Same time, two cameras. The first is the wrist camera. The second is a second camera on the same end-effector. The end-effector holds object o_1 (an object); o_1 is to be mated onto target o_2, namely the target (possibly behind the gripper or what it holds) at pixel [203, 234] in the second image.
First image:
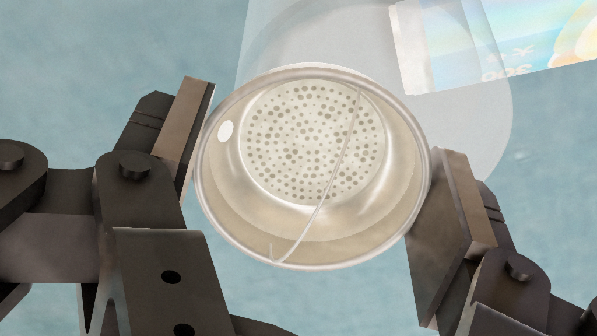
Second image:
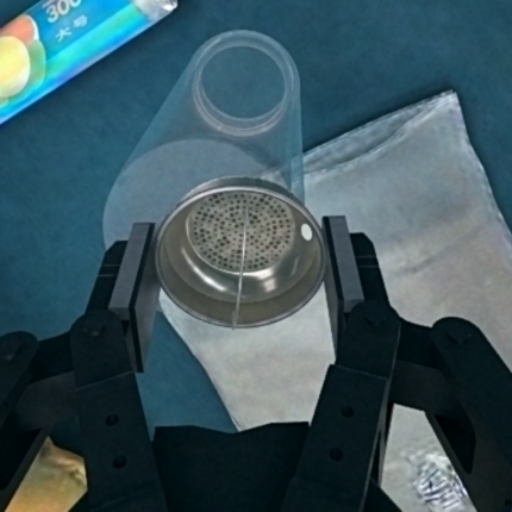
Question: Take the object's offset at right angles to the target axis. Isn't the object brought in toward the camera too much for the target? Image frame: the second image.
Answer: Yes
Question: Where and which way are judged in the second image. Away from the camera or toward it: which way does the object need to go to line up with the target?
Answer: away
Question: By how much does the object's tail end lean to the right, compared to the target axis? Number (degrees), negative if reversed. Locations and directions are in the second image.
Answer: 4.2
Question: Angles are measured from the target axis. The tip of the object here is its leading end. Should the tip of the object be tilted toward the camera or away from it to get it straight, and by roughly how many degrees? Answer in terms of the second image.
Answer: Away from the camera, 7.4°
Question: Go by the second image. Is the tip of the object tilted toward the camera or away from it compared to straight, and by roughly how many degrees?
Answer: Toward the camera, 7.4°
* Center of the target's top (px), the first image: (370, 131)
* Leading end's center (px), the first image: (312, 145)
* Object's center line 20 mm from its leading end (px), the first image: (311, 192)
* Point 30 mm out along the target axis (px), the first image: (378, 219)
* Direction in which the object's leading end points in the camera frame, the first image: [0.03, -0.52, 0.85]
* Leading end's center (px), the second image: (241, 228)
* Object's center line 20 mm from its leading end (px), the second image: (239, 272)
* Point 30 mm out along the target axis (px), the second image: (188, 288)
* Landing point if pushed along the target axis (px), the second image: (242, 221)
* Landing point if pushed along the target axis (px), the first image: (312, 132)
